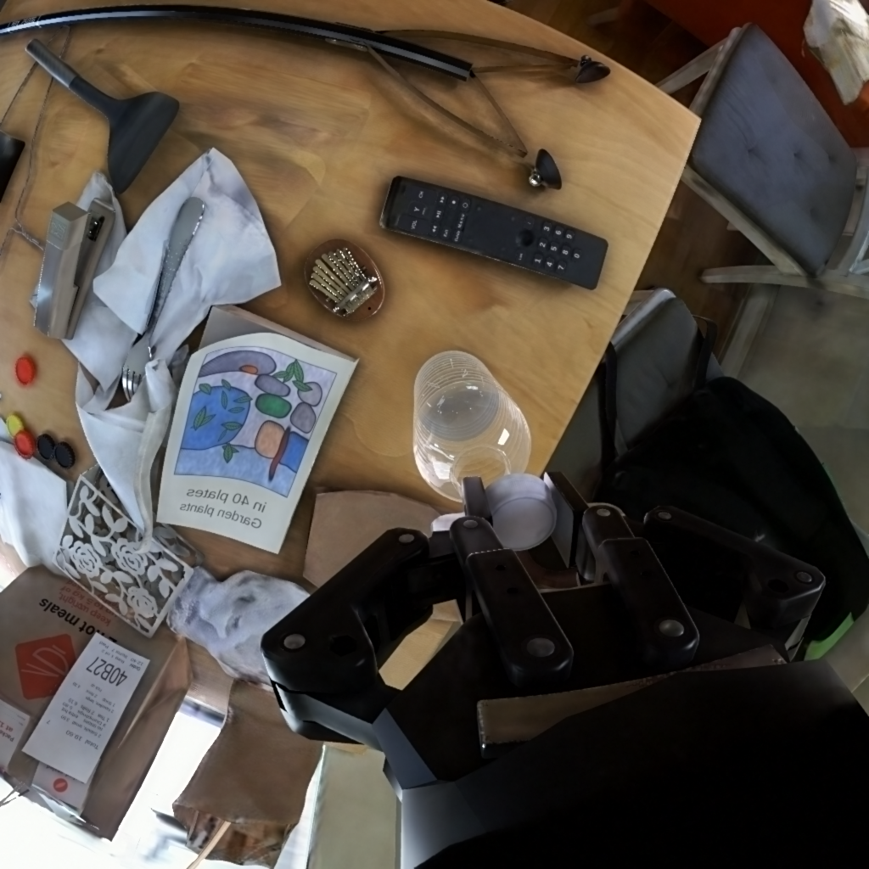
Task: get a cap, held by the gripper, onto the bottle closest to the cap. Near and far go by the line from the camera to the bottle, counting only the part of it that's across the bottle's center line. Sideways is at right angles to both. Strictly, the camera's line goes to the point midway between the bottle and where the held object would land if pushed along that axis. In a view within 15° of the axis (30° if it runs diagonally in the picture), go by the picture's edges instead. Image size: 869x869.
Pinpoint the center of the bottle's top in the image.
x=481, y=473
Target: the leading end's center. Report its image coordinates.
x=515, y=504
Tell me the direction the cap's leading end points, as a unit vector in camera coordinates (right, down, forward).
[-0.02, -0.46, 0.89]
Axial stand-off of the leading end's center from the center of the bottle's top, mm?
35.6 mm
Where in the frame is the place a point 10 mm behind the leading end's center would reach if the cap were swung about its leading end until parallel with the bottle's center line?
x=520, y=517
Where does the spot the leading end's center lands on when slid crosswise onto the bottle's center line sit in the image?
x=493, y=511
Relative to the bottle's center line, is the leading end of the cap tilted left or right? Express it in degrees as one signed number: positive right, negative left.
4
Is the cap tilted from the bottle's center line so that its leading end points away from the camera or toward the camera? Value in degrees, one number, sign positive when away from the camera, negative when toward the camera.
-8
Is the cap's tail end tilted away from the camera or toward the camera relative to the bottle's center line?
Away
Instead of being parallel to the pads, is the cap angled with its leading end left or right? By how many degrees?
0 degrees
